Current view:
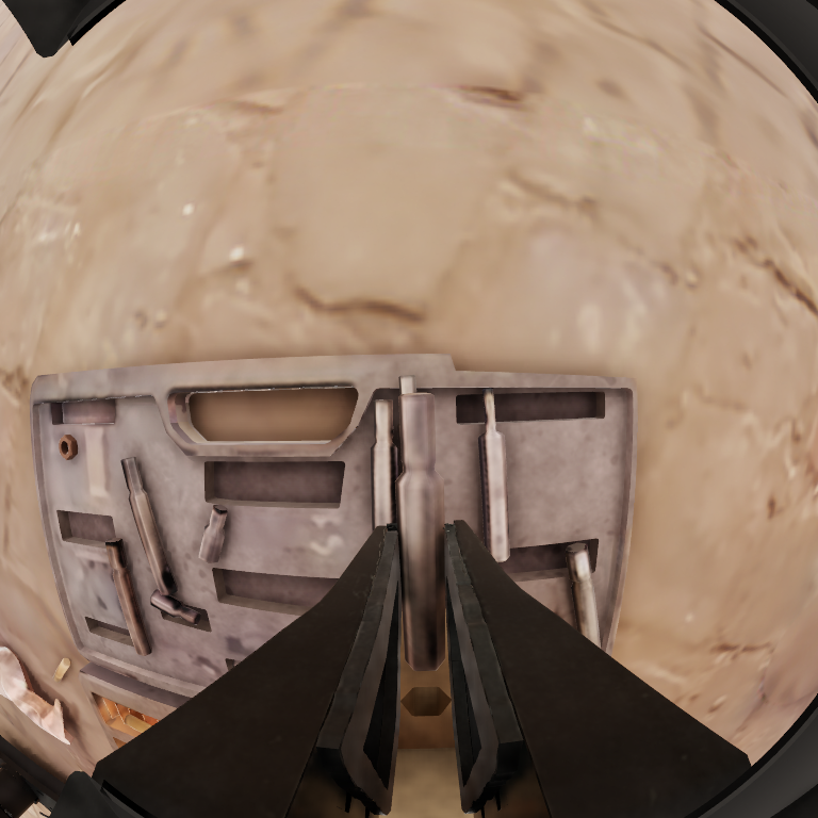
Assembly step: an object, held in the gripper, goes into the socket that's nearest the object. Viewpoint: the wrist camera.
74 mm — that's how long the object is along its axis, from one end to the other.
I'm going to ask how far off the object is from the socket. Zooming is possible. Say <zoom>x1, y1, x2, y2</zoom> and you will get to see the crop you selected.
<zoom>330, 550, 570, 790</zoom>
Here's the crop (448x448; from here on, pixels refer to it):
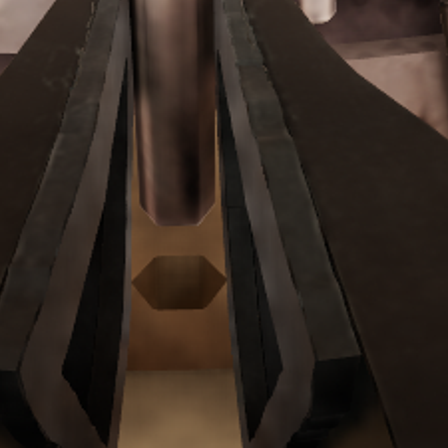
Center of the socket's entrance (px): [179, 281]
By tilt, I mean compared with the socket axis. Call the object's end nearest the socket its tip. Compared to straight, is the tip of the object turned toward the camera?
No
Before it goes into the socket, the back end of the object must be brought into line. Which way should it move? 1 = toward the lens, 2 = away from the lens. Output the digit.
2
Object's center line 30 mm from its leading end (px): [172, 43]
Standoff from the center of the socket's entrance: 16.3 mm
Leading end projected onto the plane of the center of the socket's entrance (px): [179, 282]
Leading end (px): [177, 208]
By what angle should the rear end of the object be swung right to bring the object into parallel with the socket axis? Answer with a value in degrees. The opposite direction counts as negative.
0
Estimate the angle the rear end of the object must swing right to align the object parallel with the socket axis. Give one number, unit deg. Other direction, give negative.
0
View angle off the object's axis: 48°
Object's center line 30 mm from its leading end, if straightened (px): [172, 35]
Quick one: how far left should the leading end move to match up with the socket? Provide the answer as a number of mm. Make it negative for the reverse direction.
0.1
